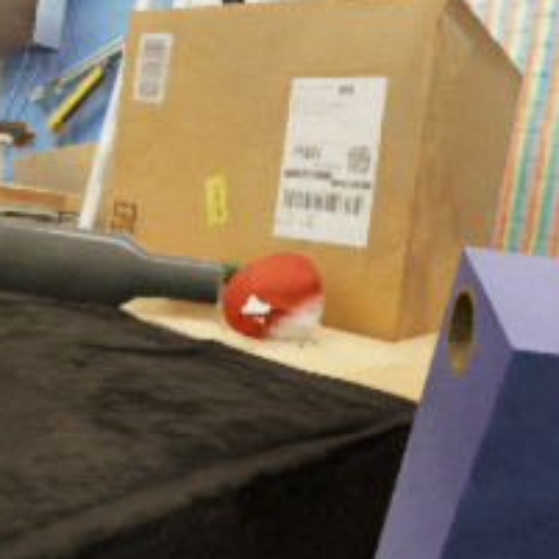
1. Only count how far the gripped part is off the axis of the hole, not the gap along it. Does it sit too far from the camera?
No.
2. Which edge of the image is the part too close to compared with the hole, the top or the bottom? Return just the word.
top
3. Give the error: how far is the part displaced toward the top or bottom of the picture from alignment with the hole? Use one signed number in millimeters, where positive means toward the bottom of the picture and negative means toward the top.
-2.0 mm
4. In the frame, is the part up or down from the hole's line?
It's up from the line in the frame.
